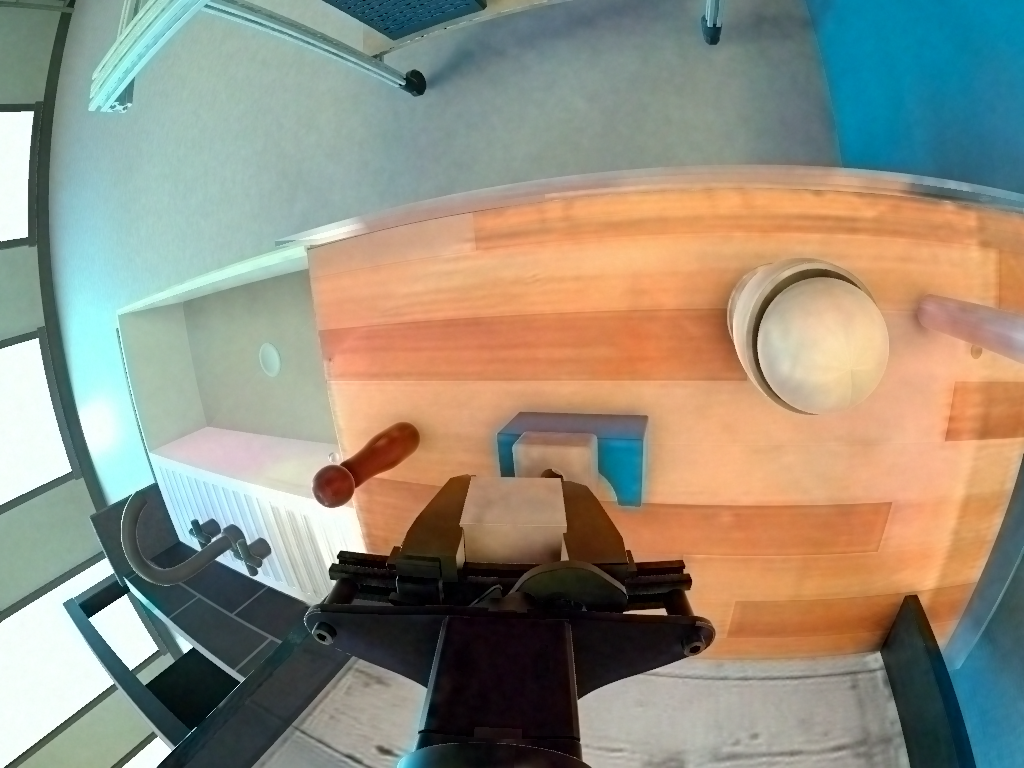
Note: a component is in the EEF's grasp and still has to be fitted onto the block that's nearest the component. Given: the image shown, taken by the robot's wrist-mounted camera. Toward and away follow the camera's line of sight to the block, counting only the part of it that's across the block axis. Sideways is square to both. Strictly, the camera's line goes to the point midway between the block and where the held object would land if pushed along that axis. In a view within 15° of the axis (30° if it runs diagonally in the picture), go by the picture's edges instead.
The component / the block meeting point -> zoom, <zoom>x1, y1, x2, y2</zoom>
<zoom>390, 410, 600, 620</zoom>
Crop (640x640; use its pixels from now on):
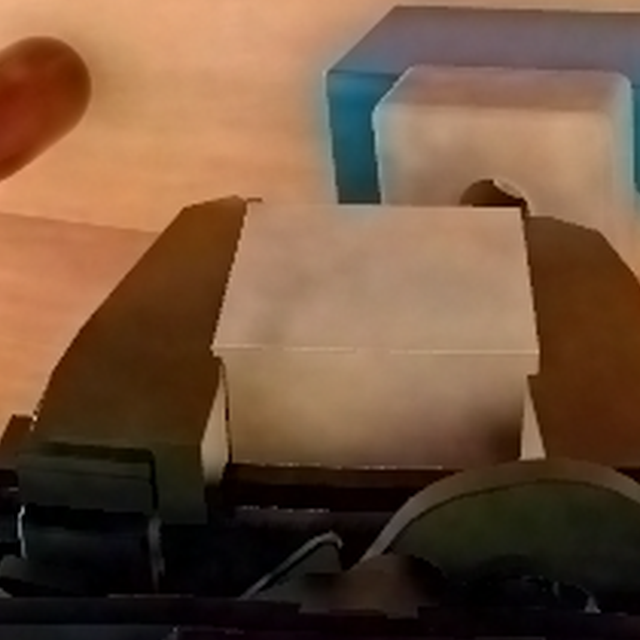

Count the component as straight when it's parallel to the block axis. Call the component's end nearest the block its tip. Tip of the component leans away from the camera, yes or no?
Yes

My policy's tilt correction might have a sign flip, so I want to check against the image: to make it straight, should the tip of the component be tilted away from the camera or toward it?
The tip should be tilted toward the camera.

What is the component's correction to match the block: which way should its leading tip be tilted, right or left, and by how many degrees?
Right, 16 degrees

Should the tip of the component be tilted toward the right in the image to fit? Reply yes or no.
yes

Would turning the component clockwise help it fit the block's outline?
No.

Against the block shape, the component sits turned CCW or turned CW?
CW

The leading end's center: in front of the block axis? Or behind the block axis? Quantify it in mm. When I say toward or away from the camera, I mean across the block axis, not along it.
behind, 6.4 mm

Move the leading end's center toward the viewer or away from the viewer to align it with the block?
toward
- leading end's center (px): [383, 315]
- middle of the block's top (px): [494, 218]
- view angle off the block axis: 32 degrees
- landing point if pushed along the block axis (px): [437, 234]
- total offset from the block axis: 8.1 mm
